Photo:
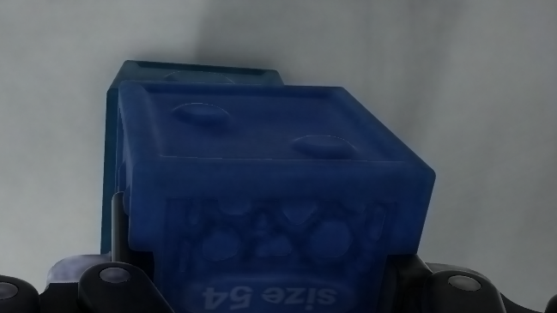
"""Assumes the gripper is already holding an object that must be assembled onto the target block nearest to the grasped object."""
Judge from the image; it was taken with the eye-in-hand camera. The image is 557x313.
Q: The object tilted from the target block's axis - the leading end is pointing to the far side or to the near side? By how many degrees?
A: near side, 7 deg
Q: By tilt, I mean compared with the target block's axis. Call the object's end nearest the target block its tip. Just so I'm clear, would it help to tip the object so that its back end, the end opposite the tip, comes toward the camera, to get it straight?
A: Yes
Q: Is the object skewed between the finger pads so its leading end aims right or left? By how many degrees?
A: left, 1 deg
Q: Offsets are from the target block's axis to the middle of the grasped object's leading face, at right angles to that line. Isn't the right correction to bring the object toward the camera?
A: No
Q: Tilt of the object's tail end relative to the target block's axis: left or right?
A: right
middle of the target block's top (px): (192, 186)
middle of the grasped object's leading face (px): (221, 186)
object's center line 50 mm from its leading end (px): (260, 291)
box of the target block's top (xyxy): [99, 88, 296, 276]
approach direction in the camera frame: [0.09, -0.38, 0.92]
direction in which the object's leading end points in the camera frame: [-0.03, -0.47, 0.88]
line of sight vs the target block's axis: 18 deg
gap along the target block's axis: 3.56 cm
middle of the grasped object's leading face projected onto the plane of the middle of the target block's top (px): (217, 149)
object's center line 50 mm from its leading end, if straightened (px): (230, 267)
